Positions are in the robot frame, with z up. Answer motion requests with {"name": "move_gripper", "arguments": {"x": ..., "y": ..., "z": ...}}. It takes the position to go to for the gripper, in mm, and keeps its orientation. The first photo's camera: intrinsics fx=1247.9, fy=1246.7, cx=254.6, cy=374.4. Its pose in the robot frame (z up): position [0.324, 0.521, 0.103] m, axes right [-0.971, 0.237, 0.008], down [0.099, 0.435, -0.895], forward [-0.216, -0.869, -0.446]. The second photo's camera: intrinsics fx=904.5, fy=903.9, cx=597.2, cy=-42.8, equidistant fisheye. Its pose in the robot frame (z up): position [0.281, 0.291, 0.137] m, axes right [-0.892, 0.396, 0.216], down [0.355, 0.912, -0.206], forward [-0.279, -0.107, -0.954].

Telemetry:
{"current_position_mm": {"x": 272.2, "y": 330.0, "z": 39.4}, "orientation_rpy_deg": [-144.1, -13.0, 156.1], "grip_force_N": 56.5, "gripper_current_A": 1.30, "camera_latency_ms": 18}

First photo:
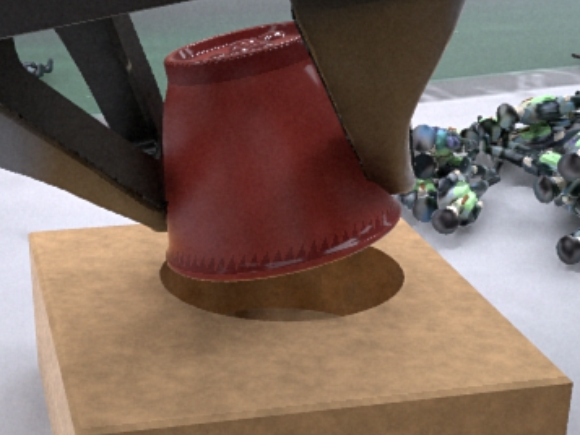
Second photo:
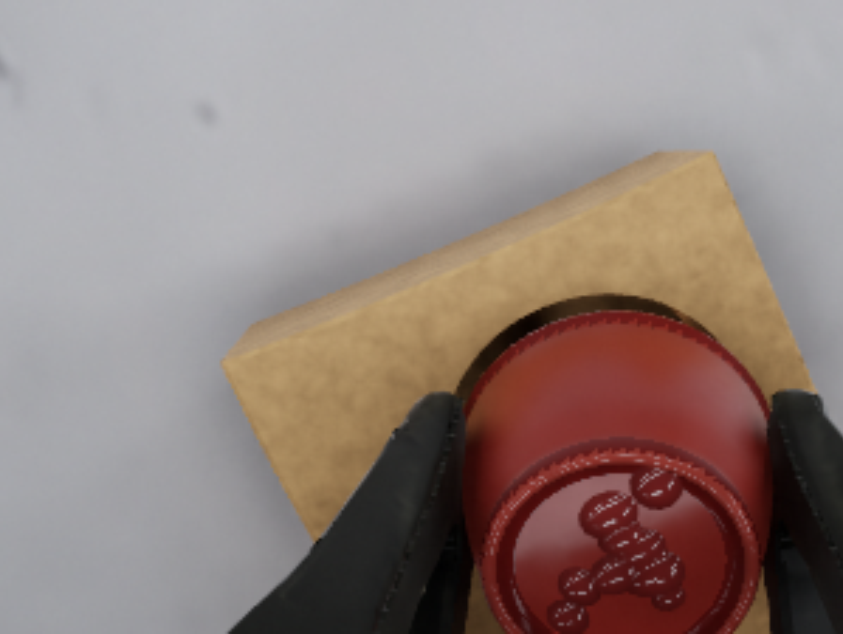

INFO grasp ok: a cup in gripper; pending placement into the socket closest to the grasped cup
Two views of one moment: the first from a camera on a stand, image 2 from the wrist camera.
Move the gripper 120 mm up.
{"name": "move_gripper", "arguments": {"x": 272.2, "y": 330.0, "z": 159.4}}
